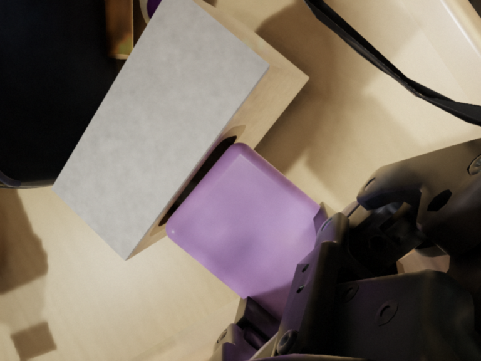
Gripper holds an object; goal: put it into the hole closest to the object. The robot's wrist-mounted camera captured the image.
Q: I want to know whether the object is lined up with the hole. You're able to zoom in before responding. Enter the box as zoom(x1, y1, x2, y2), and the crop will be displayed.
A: zoom(50, 50, 320, 320)
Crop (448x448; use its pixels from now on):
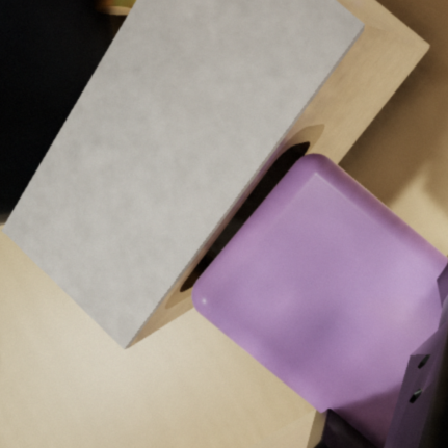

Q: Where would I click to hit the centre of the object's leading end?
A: (247, 220)

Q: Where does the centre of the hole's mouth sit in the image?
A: (244, 218)

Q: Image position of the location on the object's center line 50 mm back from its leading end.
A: (398, 345)

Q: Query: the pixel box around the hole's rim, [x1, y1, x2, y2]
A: [172, 139, 316, 298]

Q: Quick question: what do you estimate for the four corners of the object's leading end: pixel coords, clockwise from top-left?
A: (306, 147), (304, 153), (193, 286), (184, 293)

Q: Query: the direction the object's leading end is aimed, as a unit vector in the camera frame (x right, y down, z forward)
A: [-0.77, -0.64, -0.04]

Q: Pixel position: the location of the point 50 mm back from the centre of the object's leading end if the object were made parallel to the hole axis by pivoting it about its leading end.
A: (397, 356)

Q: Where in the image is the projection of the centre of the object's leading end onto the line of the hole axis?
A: (252, 225)

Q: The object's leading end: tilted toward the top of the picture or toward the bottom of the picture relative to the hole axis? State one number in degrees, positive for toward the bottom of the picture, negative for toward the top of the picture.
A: 3

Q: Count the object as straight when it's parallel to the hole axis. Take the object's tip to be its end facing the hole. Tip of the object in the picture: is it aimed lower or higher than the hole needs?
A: lower

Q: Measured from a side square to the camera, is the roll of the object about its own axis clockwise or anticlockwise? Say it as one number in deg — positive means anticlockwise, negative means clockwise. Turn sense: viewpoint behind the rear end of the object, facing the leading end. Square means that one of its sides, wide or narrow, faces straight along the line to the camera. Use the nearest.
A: 2

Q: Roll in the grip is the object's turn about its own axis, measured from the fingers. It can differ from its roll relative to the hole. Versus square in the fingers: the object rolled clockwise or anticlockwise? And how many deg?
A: Clockwise, 13°

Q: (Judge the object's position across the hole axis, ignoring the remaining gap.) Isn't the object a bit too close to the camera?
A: Yes

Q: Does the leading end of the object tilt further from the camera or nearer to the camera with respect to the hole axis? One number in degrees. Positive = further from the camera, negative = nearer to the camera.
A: -10

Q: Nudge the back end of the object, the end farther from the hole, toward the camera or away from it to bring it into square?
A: Toward the camera

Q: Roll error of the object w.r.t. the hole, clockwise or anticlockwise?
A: Clockwise
